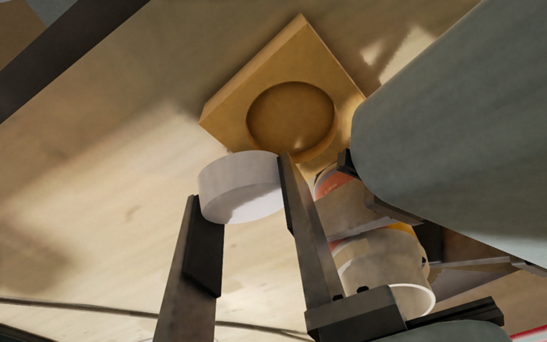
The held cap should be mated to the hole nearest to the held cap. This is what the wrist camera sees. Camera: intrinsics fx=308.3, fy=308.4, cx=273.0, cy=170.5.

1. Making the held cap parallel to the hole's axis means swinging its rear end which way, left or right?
left
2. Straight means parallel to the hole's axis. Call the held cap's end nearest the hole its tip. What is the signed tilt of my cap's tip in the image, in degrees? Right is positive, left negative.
-12.3°
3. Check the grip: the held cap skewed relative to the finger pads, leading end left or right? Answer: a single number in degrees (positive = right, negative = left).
0.9
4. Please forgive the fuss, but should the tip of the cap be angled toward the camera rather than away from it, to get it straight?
No
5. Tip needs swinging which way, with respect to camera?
Away from the camera.
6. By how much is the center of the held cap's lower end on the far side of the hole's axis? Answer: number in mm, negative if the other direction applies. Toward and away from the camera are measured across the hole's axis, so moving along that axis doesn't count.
23.2
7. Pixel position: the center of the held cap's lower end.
[241, 175]
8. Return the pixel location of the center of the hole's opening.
[291, 126]
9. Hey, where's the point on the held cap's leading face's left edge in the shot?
[197, 185]
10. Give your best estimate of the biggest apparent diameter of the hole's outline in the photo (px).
94 px
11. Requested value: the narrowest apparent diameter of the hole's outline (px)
82 px
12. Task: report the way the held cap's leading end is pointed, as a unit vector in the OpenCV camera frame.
[-0.25, -0.85, 0.46]
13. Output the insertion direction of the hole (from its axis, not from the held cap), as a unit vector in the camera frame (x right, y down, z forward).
[-0.04, -0.60, 0.80]
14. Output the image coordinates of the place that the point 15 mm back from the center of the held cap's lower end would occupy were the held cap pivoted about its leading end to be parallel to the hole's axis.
[240, 192]
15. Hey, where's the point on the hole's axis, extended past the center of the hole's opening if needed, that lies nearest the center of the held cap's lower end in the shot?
[294, 140]
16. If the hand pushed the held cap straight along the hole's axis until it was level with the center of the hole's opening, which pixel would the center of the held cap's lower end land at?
[243, 160]
